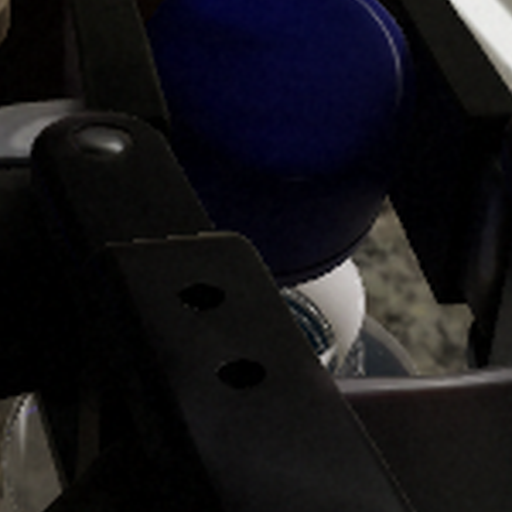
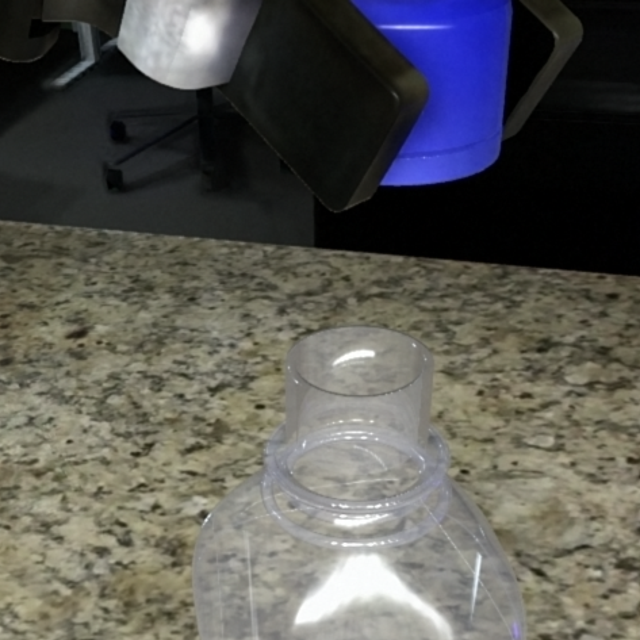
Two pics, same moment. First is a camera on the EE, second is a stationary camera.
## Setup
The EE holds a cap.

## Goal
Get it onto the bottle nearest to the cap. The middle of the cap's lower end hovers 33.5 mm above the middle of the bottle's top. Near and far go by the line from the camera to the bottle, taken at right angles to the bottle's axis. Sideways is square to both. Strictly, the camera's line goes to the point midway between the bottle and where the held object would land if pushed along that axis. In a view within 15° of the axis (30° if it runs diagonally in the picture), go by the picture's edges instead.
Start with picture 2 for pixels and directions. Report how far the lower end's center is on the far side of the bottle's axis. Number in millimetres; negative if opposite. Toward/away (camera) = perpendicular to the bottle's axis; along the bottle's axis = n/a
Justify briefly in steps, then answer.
Picture 2: lower end at [397, 151], bottle at [358, 360]
Picture 1: lower end at [252, 172], bottle at [272, 295]
Let g be the gap along the axis, d the offset away from picture 2's camera, and s the offset to the right in picture 2
s ≈ 4.8 mm
In picture 2 it looks 32.1 mm out along the axis: 0.86 g + 0.51 d - 0.01 s = 32.1
In picture 1 it looks 12.6 mm out along the axis: 0.47 g - 0.79 d + 0.4 s = 12.6
Solving: g = 33.6 mm, d = 6.4 mm
Answer: 6.4

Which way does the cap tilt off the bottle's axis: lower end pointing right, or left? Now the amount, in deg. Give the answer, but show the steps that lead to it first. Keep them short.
Lower end at [397, 151]
20 mm back along its center line: [404, 10]
If it were straight, that would be at [404, 11]
The difference has a component of 0.2 px right
At about 7.09 px/mm, that's 0.2 / 7.09 = 0.0 mm
Its rear end leans asin(0.0 / 20) = 0° that way
Answer: 0 deg

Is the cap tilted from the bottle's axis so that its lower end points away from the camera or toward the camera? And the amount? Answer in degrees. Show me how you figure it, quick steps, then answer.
If it were straight, the cap would be seen about 70° from end-on
It's seen about 72° from end-on
Its rear end leans 72 - 70 = 2° away from the camera, so its lower end points toward the camera
Answer: toward, 2 deg

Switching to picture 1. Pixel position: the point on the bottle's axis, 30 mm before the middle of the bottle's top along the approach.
[313, 183]

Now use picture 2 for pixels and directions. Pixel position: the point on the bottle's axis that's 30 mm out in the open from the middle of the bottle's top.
[364, 189]

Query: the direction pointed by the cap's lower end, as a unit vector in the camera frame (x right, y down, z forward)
[0.04, 0.80, 0.60]

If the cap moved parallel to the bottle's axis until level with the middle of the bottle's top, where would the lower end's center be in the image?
[387, 342]

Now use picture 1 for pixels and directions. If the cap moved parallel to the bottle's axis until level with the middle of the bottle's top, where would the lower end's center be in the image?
[214, 299]

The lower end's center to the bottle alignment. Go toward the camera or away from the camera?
away

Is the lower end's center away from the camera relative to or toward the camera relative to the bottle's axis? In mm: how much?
toward, 3.2 mm

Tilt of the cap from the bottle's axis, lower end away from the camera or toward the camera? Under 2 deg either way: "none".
none
